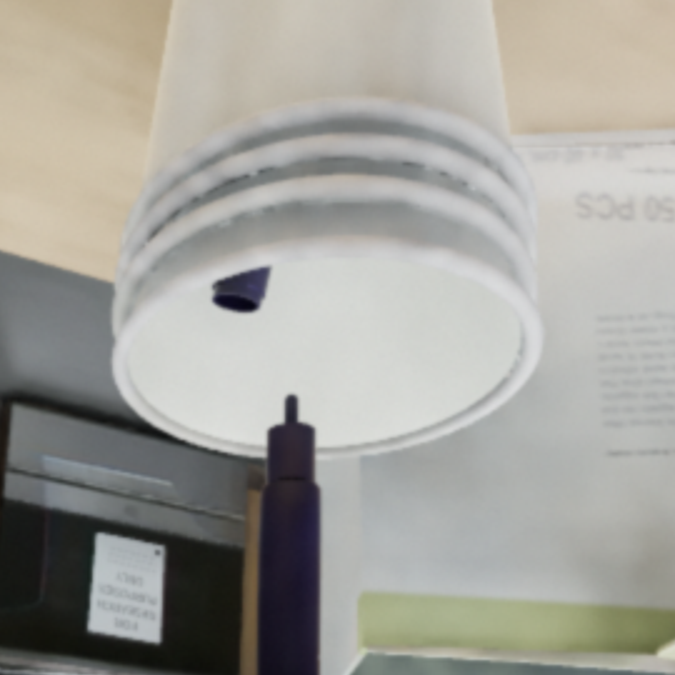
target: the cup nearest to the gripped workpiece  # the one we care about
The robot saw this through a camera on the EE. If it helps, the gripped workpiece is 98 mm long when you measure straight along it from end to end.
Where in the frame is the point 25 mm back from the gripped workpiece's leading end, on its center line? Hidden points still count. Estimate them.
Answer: (289, 520)
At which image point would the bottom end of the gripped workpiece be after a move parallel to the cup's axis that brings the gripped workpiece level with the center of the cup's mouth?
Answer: (292, 378)
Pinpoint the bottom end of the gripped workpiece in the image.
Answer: (291, 394)
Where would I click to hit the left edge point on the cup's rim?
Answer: (128, 387)
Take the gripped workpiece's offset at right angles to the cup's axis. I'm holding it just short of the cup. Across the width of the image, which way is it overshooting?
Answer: To the left.
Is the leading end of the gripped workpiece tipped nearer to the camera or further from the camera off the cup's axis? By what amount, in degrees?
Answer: 4° nearer
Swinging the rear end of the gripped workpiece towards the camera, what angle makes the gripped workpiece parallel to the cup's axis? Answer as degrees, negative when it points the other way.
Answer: 4
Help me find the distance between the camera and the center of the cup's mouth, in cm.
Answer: 18.6 cm
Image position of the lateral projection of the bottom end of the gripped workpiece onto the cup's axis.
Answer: (315, 394)
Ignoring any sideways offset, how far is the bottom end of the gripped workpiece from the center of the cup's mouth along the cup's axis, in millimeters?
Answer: 3 mm
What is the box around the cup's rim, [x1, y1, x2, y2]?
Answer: [126, 256, 522, 456]
